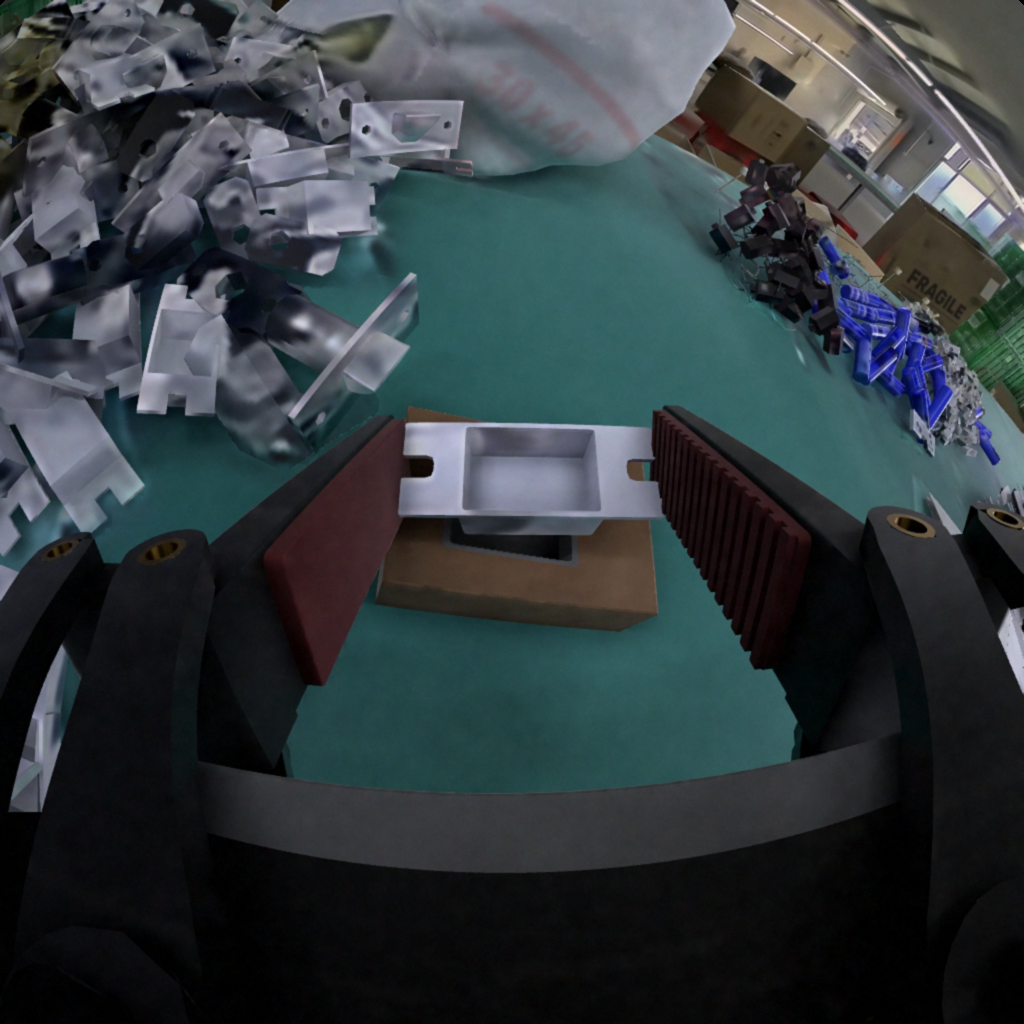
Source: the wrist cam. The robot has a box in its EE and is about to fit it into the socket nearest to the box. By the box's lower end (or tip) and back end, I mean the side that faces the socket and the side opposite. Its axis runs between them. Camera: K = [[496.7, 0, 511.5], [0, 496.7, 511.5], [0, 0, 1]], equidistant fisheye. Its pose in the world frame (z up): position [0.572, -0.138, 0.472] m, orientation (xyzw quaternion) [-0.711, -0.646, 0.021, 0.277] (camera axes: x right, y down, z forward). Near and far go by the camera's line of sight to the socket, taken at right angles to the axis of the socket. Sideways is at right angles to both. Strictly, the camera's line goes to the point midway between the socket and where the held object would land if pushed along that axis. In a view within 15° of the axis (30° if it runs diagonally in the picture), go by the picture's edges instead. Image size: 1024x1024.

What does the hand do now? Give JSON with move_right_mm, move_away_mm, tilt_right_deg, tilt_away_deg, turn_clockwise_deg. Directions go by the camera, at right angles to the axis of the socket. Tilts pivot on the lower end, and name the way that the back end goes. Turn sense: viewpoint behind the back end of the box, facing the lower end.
{"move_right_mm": 0.0, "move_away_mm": 0.5, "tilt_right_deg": 13, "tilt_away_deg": 13, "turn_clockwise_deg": 2}
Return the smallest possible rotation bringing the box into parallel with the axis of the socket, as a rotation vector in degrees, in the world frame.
[-18, 0, 0]
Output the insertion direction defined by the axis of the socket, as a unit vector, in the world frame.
[0.00, 0.00, -1.00]
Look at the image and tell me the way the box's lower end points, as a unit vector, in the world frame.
[0.00, 0.30, -0.95]
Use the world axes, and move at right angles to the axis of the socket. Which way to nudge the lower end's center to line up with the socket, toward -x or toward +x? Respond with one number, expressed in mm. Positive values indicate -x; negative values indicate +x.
0.4
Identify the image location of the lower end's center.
[527, 494]
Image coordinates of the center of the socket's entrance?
[514, 511]
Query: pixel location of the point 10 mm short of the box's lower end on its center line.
[530, 476]
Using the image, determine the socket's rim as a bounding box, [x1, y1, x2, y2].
[449, 460, 572, 561]
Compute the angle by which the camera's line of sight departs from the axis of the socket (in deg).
33 deg
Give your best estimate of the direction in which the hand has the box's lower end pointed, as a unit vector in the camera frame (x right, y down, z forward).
[-0.03, 0.39, 0.92]
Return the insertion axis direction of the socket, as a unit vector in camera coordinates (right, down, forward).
[-0.33, 0.42, 0.85]
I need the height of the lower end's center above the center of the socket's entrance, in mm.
11.1 mm
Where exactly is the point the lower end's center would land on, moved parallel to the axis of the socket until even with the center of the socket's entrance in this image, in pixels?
[513, 512]
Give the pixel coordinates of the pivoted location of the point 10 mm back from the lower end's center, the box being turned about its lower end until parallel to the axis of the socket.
[542, 475]
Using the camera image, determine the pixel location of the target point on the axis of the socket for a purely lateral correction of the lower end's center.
[528, 493]
